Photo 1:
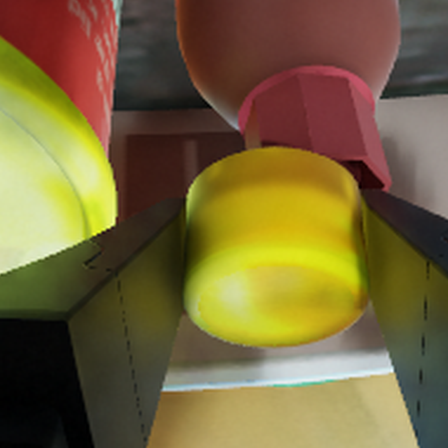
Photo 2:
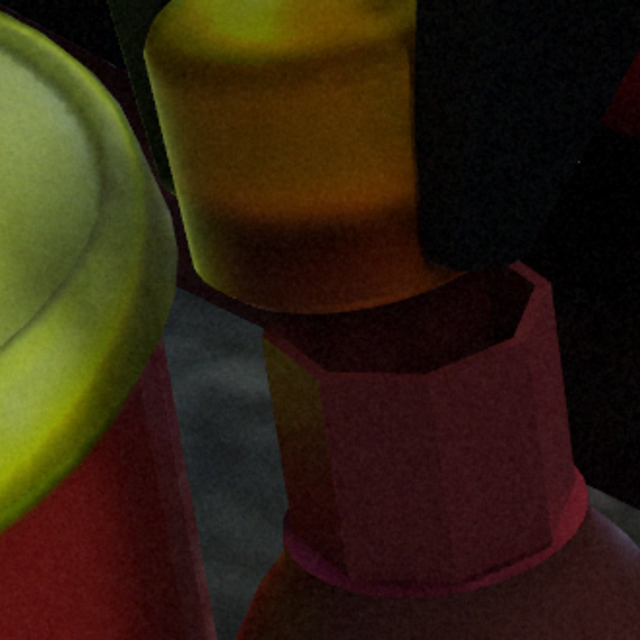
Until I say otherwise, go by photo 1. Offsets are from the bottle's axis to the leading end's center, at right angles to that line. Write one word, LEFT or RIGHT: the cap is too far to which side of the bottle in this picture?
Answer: LEFT

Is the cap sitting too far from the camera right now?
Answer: No

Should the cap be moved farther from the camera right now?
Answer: Yes

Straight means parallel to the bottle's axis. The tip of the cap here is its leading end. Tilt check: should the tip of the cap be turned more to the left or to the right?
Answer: left

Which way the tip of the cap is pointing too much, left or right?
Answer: It points too much to the right.

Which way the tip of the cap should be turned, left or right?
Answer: It should be turned to the left.
